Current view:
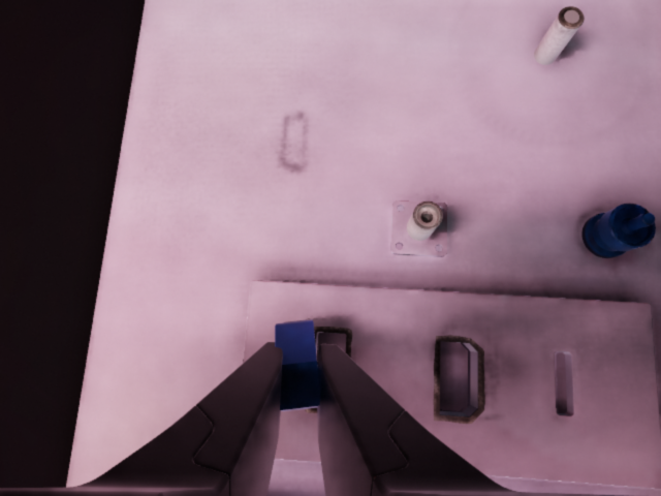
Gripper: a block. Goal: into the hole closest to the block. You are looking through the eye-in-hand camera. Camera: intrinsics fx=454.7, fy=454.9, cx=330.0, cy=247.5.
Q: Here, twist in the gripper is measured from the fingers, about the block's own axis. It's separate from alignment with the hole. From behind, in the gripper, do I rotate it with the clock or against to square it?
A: with
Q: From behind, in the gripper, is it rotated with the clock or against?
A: against
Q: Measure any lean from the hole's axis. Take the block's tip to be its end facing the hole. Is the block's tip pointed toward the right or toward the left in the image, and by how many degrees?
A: Toward the left, 6°
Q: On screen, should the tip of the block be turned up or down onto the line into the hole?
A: down
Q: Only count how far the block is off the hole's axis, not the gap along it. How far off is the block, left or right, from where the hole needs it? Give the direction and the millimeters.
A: 8 mm left
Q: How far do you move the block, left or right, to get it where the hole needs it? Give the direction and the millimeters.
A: 8 mm right
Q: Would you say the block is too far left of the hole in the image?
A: Yes
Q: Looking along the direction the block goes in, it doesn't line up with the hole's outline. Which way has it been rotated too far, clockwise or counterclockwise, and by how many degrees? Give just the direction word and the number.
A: counterclockwise 9
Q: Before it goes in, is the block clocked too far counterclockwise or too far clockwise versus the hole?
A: counterclockwise
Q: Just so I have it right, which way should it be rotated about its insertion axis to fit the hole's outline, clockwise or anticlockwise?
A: Clockwise
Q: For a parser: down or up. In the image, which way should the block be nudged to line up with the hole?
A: down
